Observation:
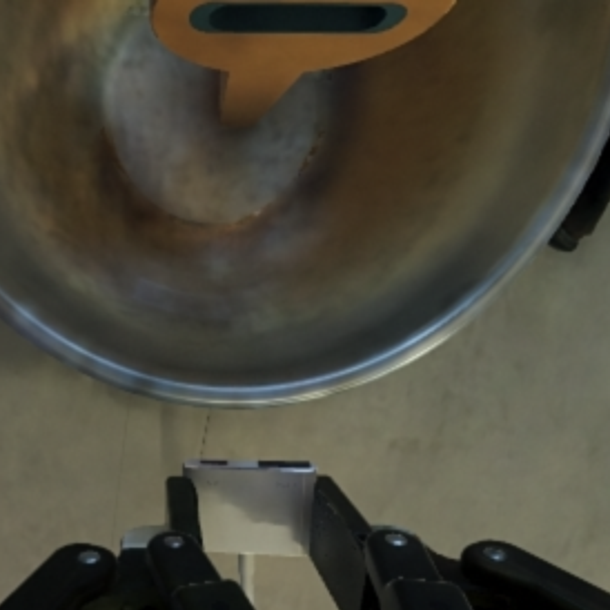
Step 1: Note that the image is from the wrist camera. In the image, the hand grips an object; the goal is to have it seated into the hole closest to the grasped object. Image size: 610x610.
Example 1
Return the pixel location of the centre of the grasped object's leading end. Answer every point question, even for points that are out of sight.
[249, 461]
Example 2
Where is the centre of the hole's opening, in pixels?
[296, 18]
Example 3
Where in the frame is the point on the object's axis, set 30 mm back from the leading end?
[245, 559]
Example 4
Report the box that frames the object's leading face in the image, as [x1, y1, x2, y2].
[182, 456, 317, 467]
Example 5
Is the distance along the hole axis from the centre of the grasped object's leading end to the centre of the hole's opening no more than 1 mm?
no
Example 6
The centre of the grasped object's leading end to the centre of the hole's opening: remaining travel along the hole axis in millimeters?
106.9 mm
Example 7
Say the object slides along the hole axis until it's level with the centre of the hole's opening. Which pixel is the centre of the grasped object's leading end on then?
[267, 30]
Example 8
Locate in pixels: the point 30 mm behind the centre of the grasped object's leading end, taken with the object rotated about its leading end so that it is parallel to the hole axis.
[245, 558]
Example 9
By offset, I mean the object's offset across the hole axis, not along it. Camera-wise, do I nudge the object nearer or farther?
nearer
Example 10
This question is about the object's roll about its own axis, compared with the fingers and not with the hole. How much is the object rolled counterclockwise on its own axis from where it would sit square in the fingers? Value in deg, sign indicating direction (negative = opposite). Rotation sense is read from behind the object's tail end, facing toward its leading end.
9
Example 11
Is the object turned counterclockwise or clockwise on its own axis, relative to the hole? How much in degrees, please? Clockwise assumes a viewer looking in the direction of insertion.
counterclockwise, 9°
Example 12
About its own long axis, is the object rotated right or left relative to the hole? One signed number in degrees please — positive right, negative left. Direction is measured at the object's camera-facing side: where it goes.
-9
